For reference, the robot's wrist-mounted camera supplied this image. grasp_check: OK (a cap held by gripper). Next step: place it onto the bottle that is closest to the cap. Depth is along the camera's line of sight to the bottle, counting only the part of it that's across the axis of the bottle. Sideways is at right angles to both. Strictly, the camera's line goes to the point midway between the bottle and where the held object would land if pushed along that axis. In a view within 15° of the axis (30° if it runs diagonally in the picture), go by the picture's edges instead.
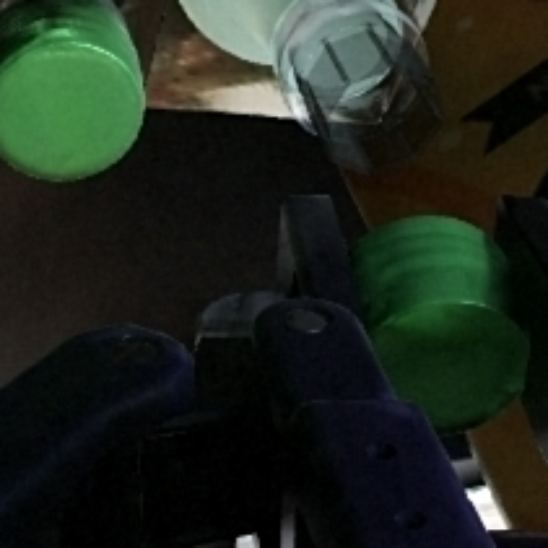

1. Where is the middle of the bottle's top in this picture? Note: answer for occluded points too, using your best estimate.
(382, 121)
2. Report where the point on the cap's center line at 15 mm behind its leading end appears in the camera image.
(436, 360)
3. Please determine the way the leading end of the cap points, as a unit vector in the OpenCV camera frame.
[-0.01, -0.55, 0.83]
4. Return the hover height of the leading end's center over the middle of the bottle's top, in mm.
30.6 mm
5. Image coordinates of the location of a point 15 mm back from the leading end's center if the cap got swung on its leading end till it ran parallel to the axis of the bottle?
(454, 355)
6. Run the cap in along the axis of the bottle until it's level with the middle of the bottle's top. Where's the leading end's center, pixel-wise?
(357, 167)
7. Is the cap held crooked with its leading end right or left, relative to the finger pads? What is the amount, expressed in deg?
Left, 1 degree
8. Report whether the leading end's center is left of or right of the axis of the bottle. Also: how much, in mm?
Left, 6.9 mm
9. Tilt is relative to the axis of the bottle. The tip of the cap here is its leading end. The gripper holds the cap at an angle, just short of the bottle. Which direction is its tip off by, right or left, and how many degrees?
Right, 9 degrees
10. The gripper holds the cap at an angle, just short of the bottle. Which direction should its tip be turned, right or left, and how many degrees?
Left, 9 degrees
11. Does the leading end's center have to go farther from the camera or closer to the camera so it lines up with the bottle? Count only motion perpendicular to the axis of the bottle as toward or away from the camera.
Closer
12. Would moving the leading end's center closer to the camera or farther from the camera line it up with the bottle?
Closer
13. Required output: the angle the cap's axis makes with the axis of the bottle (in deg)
9 degrees
